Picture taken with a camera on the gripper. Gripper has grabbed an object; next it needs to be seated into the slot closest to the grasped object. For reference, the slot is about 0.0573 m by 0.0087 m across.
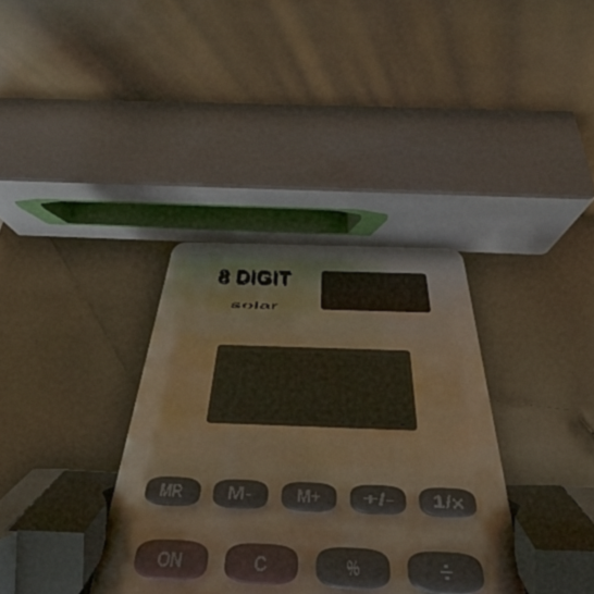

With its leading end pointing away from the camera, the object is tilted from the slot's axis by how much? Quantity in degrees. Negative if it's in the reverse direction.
8
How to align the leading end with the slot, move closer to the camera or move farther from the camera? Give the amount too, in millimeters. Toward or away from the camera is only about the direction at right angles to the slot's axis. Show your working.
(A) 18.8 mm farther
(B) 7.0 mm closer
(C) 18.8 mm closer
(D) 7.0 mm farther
Leading end at (316, 249), slot at (201, 217)
Gap along the axis ≈ 0.9 mm
Pushed straight in, it lands at (316, 245)
Its miss has a component of 16.4 px farther from the camera
Scale that way ≈ 2.34 px/mm
Offset = 16.4 / 2.34 = 7.0 mm
Answer: B
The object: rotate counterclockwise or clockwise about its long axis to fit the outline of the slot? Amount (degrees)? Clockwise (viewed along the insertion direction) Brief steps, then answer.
Across its leading end, its midline runs from (179, 246) to (456, 253)
Matched to the slot, that would run from (179, 246) to (456, 252)
So it's rolled about 0°
Answer: 0°
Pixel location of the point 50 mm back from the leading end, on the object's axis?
(307, 572)
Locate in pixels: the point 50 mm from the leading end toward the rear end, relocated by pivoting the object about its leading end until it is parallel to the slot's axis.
(302, 571)
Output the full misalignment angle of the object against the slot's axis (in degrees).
8°
